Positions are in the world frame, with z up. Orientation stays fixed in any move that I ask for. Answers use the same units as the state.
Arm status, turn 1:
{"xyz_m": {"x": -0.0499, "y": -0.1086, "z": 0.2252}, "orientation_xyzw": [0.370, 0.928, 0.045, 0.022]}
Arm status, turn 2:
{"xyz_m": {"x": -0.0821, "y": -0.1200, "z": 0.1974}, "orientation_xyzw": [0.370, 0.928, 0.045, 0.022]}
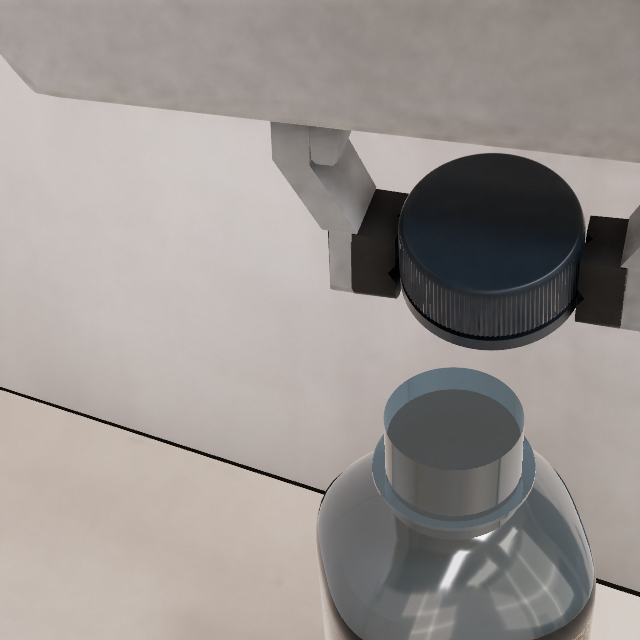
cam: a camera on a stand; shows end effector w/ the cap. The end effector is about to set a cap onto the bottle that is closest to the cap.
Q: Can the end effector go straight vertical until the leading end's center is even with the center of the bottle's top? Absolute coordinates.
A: {"x": -0.0821, "y": -0.1200, "z": 0.1547}

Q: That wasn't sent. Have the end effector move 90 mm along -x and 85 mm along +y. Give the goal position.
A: {"x": -0.1721, "y": -0.0350, "z": 0.1974}
